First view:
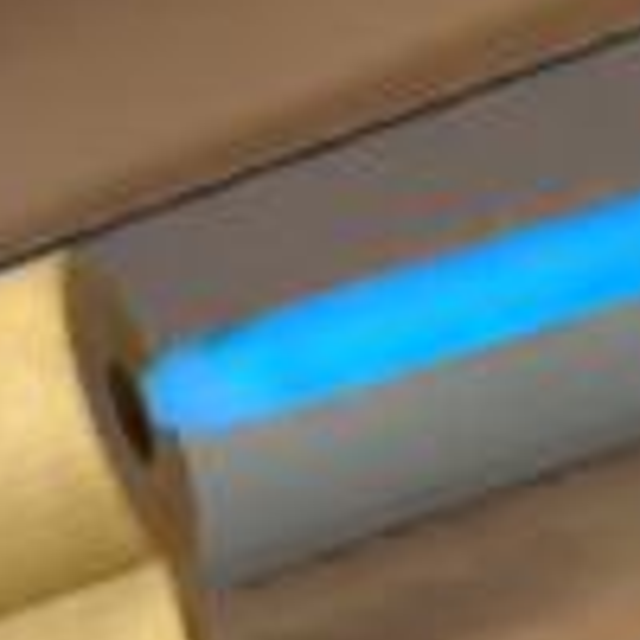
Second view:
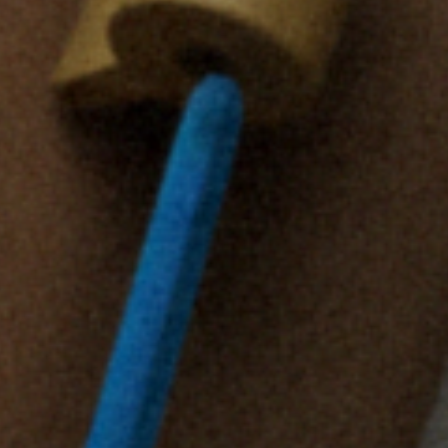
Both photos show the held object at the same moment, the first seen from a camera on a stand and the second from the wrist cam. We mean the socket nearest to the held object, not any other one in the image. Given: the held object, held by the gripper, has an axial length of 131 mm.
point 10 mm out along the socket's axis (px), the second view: (173, 153)
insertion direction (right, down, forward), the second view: [0.37, -0.80, 0.48]

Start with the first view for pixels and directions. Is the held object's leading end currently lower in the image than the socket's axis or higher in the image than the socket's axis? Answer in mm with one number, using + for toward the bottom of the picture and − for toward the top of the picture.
-0.3
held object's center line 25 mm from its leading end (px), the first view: (541, 273)
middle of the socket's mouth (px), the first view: (130, 412)

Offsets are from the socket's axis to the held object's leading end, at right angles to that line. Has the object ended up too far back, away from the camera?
Yes

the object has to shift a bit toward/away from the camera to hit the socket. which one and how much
toward, 1.9 mm
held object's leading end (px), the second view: (223, 81)
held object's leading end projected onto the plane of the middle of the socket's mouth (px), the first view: (135, 404)

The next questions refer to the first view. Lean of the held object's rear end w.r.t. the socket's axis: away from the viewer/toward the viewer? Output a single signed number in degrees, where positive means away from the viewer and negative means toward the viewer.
7
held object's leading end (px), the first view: (146, 400)
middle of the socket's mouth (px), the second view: (208, 65)
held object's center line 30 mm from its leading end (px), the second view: (139, 377)
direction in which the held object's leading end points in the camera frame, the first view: [-0.95, 0.31, 0.10]

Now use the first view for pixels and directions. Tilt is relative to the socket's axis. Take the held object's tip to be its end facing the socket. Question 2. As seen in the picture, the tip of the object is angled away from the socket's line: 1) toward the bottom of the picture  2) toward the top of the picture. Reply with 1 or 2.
2

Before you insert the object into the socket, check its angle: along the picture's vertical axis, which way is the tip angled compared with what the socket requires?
Up
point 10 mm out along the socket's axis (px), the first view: (283, 355)
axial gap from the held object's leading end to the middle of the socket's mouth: 0.7 mm
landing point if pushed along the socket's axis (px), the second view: (225, 74)

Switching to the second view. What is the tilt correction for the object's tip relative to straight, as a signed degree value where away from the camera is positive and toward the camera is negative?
+5°

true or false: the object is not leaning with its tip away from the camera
true
